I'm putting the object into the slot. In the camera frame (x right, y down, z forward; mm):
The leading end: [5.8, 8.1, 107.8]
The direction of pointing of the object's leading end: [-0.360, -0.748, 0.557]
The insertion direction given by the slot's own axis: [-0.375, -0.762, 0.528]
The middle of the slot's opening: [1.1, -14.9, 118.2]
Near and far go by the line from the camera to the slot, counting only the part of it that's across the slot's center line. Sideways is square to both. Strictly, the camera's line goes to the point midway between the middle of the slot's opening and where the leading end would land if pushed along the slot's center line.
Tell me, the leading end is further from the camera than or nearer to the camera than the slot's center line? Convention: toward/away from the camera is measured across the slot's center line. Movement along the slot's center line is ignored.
further
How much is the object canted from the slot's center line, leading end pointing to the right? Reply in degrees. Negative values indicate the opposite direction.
0
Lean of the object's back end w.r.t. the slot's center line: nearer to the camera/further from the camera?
nearer
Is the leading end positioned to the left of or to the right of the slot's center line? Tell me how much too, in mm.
6.1 mm left
